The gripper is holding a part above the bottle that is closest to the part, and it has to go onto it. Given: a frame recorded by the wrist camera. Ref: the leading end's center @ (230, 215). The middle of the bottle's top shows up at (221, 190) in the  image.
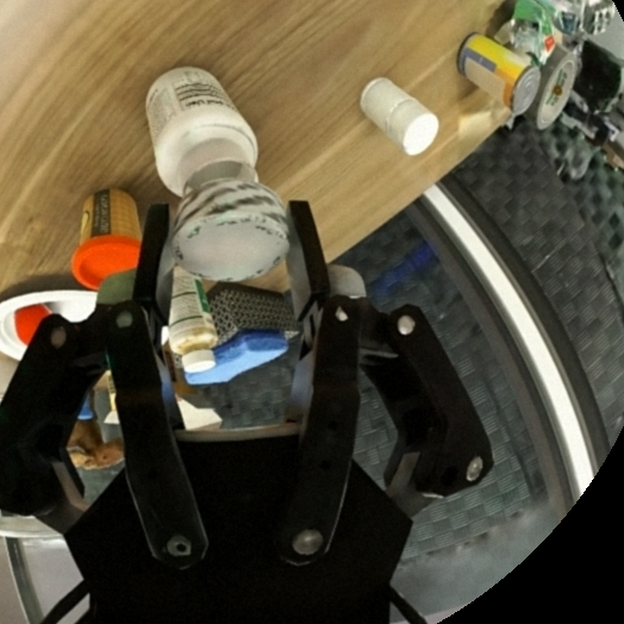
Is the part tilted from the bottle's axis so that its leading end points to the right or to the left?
right
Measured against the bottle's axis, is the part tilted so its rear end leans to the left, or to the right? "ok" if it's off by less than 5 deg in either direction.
left
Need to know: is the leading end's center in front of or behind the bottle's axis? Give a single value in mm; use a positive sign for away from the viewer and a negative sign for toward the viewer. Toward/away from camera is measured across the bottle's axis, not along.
-1
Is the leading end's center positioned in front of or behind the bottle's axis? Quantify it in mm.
1 mm in front
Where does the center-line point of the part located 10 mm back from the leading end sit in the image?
(231, 236)
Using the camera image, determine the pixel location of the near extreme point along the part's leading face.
(215, 176)
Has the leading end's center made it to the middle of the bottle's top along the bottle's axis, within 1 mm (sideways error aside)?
no
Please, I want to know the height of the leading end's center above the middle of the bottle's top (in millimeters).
14
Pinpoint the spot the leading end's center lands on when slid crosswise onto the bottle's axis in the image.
(231, 215)
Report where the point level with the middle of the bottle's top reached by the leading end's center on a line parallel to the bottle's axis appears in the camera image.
(220, 189)
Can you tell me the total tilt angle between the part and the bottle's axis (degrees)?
15
